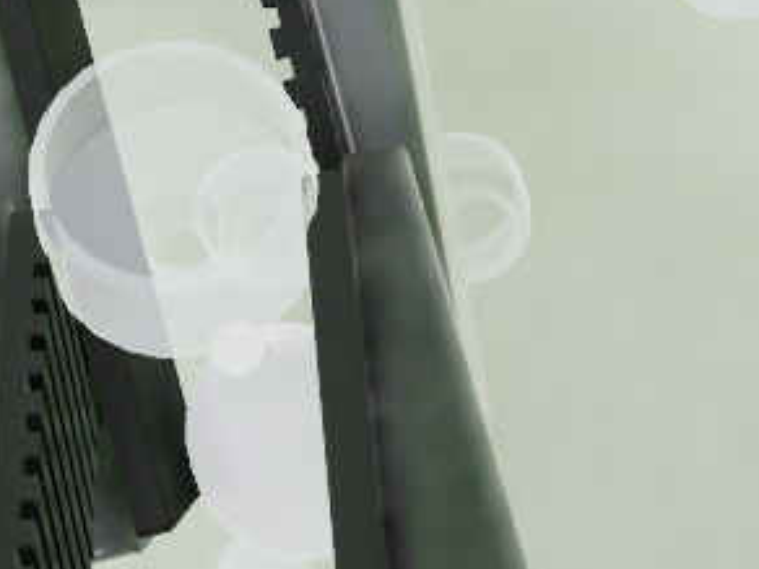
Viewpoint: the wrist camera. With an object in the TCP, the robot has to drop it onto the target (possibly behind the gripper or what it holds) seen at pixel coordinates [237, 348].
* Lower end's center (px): [188, 263]
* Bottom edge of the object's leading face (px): [188, 296]
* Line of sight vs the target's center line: 26 degrees
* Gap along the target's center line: 17.4 mm
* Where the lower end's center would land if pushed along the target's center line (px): [245, 348]
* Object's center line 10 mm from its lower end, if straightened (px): [151, 207]
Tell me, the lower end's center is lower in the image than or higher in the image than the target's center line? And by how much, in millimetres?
Lower, 0.1 mm
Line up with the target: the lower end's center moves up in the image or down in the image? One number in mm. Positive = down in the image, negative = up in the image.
-0.1
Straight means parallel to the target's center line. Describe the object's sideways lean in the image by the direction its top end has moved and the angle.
Right, 10°
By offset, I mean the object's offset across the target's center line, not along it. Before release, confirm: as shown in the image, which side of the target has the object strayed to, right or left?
Right
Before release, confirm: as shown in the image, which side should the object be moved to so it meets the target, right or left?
Left
